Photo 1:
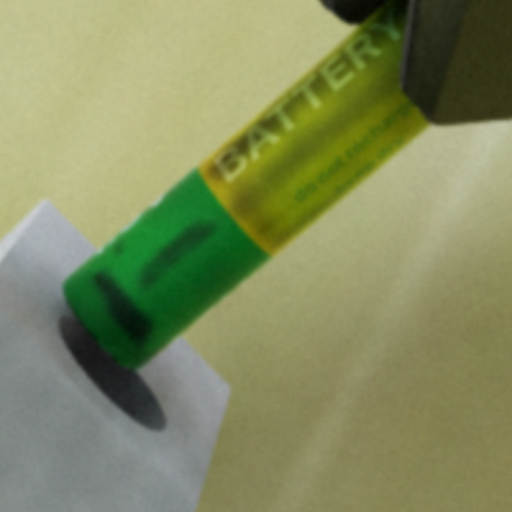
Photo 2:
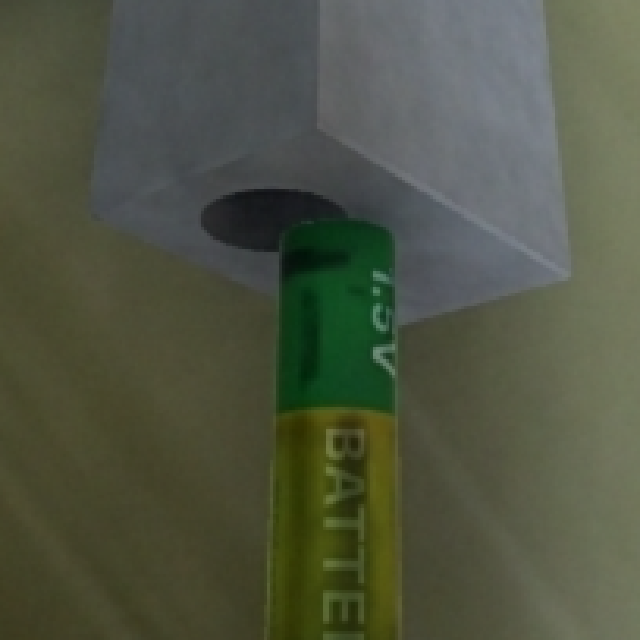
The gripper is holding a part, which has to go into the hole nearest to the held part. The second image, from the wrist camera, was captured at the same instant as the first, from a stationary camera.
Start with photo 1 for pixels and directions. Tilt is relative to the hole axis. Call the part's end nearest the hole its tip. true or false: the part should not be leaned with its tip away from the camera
false
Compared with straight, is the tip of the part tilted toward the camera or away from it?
The tip is tilted 3° toward the camera.
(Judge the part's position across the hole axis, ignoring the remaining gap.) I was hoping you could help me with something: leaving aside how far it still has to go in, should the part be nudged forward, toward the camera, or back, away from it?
forward
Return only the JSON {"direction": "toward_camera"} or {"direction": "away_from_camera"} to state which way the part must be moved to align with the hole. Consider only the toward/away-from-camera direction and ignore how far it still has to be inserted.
{"direction": "toward_camera"}
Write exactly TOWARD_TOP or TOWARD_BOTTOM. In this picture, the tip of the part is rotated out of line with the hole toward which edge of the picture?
TOWARD_TOP
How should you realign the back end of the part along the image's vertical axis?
Tilt it up
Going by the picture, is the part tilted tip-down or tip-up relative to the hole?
tip-up
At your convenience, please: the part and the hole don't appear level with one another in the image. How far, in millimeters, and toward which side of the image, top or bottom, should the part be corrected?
Toward the bottom, 3.8 mm
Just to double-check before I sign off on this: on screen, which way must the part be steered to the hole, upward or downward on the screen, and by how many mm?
Downward, 3.8 mm
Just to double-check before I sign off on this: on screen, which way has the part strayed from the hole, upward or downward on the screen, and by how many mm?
Upward, 3.8 mm
